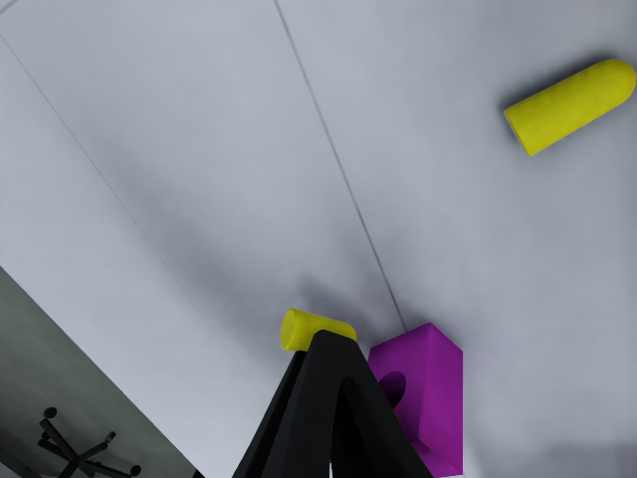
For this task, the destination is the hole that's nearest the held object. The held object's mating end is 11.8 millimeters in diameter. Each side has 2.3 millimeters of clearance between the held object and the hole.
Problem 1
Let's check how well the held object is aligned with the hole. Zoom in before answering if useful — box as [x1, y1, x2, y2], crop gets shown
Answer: [230, 220, 480, 470]
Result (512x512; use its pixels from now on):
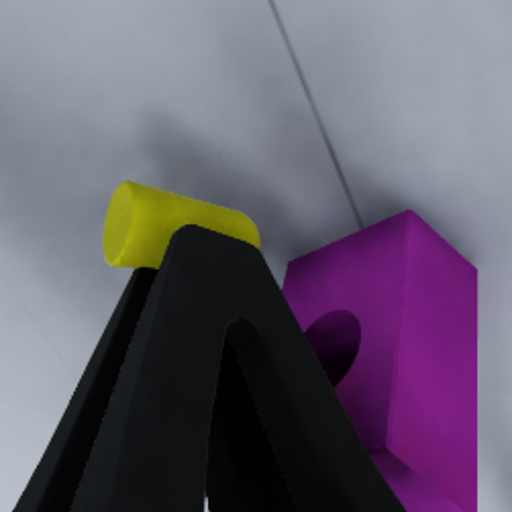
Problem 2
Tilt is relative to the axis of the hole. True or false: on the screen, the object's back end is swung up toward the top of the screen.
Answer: False
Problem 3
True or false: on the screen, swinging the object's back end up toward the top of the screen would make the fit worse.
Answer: False
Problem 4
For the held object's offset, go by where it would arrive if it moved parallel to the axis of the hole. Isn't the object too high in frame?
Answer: Yes
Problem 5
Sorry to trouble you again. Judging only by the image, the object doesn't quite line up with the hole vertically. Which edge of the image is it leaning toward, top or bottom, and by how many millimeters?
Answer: Top, 6.1 mm
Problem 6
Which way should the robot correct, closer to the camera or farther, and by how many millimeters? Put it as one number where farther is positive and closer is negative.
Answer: -1.0 mm
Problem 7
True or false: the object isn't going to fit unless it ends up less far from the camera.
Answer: True
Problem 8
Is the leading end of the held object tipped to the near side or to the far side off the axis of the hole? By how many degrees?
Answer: 6° to the far side
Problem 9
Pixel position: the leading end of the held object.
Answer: (255, 247)
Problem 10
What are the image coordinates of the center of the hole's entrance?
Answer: (323, 352)
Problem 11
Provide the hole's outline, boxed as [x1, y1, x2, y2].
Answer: [288, 309, 360, 398]
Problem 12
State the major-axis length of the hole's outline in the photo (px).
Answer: 99
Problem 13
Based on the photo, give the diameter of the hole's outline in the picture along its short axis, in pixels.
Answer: 58
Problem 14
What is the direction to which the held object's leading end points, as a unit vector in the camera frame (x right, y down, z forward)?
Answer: [0.90, 0.25, 0.36]
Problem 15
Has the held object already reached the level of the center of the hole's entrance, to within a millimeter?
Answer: No
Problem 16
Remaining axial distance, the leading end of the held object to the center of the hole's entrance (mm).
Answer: 21.2 mm
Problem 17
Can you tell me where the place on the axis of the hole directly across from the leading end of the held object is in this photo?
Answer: (234, 279)
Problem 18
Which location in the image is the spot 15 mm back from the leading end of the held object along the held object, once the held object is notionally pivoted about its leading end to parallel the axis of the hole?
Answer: (189, 191)
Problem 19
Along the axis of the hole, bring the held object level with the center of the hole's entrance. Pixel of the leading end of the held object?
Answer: (342, 320)
